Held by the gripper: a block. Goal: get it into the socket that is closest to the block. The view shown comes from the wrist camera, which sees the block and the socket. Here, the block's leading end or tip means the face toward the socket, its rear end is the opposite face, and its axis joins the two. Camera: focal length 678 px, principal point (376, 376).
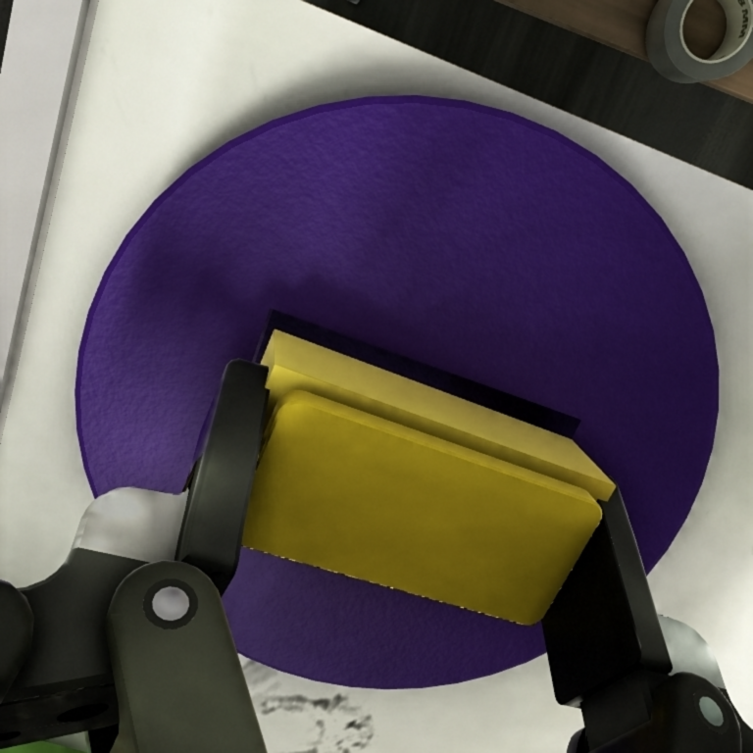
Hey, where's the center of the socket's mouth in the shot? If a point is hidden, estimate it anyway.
(398, 440)
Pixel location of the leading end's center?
(398, 458)
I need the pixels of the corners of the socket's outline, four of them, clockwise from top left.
(269, 307), (581, 419), (510, 555), (218, 461)
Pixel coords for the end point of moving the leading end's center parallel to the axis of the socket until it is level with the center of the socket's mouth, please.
(397, 442)
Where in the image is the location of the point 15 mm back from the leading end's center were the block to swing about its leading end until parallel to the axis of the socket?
(402, 497)
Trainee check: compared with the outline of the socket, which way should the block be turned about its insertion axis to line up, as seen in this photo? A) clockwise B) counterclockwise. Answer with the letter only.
B
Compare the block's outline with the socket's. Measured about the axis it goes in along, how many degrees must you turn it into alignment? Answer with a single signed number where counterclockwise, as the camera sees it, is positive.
+3 degrees
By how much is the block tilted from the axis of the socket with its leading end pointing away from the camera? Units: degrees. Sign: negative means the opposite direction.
-1
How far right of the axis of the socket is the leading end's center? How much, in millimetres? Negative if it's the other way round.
-0.4
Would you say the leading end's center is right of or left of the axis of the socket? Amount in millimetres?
0.4 mm left
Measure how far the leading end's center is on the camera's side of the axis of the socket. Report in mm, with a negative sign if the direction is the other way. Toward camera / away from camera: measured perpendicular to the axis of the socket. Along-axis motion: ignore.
-0.3
